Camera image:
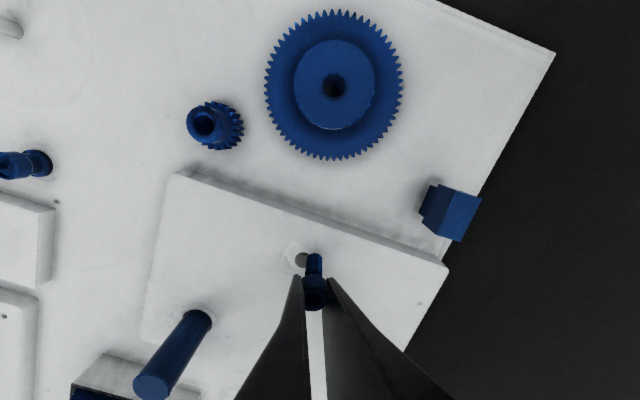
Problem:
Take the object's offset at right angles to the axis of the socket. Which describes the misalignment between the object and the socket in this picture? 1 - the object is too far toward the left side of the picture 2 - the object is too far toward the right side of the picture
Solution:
2
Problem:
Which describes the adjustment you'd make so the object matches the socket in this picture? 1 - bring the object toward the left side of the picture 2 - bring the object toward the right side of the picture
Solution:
1
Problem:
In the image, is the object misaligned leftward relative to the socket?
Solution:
No
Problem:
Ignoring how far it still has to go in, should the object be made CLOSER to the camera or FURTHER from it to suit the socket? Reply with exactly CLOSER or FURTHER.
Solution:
FURTHER
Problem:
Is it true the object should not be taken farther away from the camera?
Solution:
No
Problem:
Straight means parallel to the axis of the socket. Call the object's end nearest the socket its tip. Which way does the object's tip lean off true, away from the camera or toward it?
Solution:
Toward
